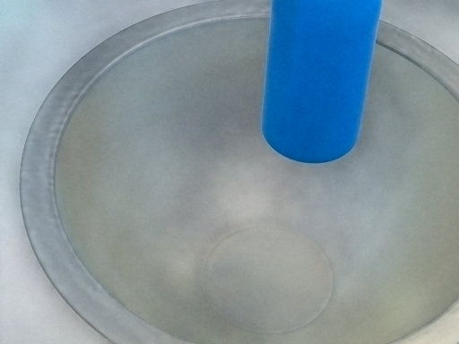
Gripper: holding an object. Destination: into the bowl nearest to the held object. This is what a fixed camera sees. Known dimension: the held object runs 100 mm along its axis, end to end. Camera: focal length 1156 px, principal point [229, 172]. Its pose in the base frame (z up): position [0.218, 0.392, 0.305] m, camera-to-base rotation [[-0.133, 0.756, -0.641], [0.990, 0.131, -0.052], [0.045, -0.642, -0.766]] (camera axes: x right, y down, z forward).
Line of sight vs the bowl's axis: 40.5°

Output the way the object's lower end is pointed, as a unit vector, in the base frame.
[0.09, 0.01, -1.00]

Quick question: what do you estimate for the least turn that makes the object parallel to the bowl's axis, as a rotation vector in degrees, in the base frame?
[-1, 5, 0]
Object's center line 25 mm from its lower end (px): [317, 73]
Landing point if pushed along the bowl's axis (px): [307, 146]

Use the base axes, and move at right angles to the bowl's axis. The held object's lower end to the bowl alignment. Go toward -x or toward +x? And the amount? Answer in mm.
10.1 mm +x

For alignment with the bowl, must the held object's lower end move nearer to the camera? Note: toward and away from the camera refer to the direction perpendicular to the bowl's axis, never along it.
Yes

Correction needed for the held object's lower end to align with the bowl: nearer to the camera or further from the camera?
Nearer

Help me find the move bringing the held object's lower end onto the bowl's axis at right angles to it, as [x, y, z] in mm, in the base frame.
[10.1, -8.6, 0.0]
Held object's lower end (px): [309, 133]
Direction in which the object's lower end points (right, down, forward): [-0.05, 0.71, 0.70]

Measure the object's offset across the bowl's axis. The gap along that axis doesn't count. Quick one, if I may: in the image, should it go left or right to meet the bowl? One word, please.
left

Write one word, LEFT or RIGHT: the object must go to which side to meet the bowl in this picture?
LEFT

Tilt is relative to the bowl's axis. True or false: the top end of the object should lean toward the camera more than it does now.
True

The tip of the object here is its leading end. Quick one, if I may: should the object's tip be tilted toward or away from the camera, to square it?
Away
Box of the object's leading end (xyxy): [262, 101, 357, 166]
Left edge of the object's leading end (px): [261, 127]
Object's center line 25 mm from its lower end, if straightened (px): [317, 78]
